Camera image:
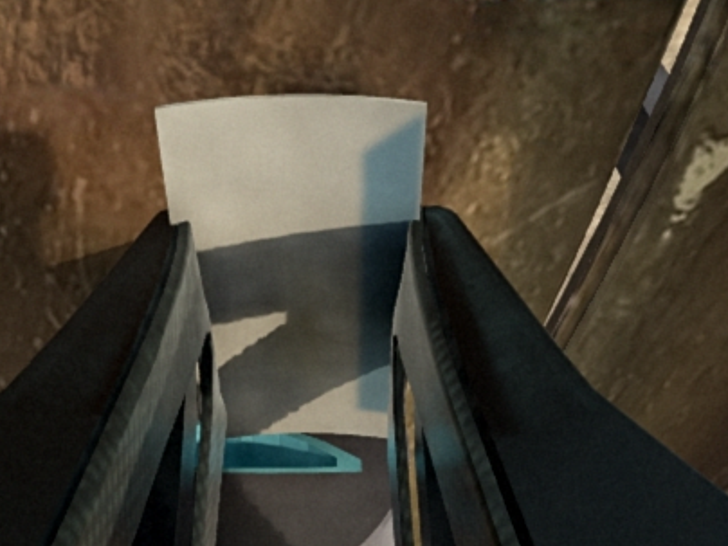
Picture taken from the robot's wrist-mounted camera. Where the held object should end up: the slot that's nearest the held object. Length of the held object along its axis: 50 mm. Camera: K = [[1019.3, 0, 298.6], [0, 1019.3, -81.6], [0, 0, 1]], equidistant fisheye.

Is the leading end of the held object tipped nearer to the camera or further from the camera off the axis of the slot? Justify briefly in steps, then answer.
If it were straight, the held object would be seen about 40° from end-on
It's seen about 33° from end-on
Its rear end leans 40 - 33 = 7° nearer to the camera, so its leading end points further from the camera
Final answer: further

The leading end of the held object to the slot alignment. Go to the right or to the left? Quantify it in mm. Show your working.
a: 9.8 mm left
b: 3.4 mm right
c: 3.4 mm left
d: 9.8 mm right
Leading end at (303, 436), slot at (220, 445)
Gap along the axis ≈ 4.6 mm
Pushed straight in, it lands at (304, 460)
Its miss has a component of 82.2 px to the right
Scale that way ≈ 8.42 px/mm
Offset = 82.2 / 8.42 = 9.8 mm
Final answer: a

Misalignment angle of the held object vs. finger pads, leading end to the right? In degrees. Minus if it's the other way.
0

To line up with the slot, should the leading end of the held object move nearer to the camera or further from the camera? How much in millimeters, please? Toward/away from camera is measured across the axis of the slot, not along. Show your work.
Leading end at (303, 436), slot at (220, 445)
Gap along the axis ≈ 4.6 mm
Pushed straight in, it lands at (304, 460)
Its miss has a component of 21.2 px nearer to the camera
Scale that way ≈ 6.28 px/mm
Offset = 21.2 / 6.28 = 3.4 mm
Final answer: further, 3.4 mm

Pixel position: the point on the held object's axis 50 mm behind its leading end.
(290, 101)

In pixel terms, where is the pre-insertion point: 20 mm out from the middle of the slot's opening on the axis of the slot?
(206, 331)

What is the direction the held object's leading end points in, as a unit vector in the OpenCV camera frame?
[0.02, 0.89, 0.46]

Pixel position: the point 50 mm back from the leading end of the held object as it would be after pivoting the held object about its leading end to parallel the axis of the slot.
(287, 65)

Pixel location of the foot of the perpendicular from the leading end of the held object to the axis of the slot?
(217, 421)
